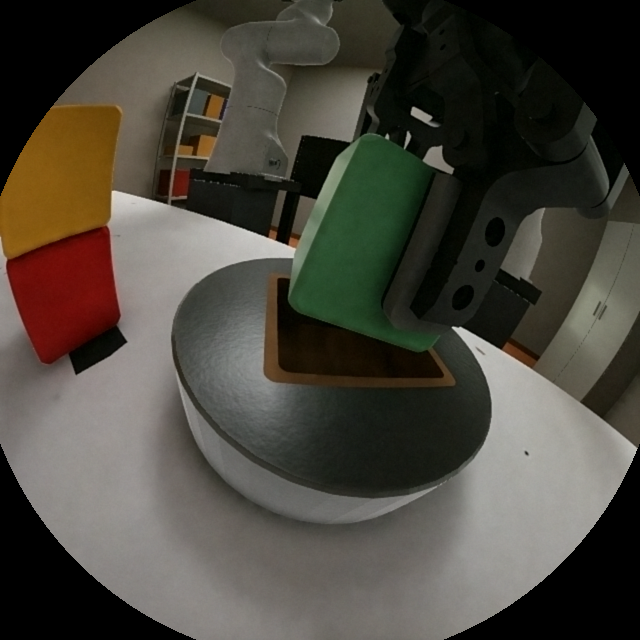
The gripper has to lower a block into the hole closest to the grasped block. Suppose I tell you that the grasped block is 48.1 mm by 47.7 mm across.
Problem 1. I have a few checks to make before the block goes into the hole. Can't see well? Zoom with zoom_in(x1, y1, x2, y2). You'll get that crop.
zoom_in(200, 170, 520, 490)
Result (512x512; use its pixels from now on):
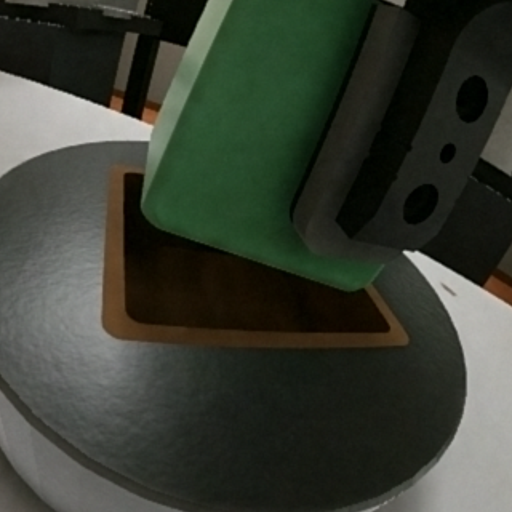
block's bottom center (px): (242, 207)
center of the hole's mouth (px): (245, 241)
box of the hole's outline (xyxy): [123, 170, 394, 332]
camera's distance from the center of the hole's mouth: 8.1 cm
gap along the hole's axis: 3.7 mm
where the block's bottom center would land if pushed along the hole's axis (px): (237, 220)

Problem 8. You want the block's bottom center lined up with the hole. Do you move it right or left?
right

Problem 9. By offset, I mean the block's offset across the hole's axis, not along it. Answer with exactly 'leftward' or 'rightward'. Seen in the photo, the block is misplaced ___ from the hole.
leftward

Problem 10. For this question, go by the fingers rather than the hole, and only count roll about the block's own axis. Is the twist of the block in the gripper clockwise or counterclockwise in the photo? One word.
clockwise

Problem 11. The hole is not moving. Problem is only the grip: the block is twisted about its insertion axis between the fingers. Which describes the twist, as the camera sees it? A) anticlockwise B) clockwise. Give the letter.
B

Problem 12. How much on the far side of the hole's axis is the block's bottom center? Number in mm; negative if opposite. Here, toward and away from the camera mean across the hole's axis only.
8.1

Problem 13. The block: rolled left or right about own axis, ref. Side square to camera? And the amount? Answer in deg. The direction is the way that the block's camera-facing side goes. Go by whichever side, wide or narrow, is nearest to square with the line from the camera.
right, 22 degrees

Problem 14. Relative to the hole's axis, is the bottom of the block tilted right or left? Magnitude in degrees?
left, 7 degrees

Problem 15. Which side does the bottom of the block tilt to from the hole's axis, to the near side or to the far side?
near side

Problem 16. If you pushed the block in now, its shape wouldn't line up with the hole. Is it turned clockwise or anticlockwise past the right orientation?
It's turned clockwise past it.

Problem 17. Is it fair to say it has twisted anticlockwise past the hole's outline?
No
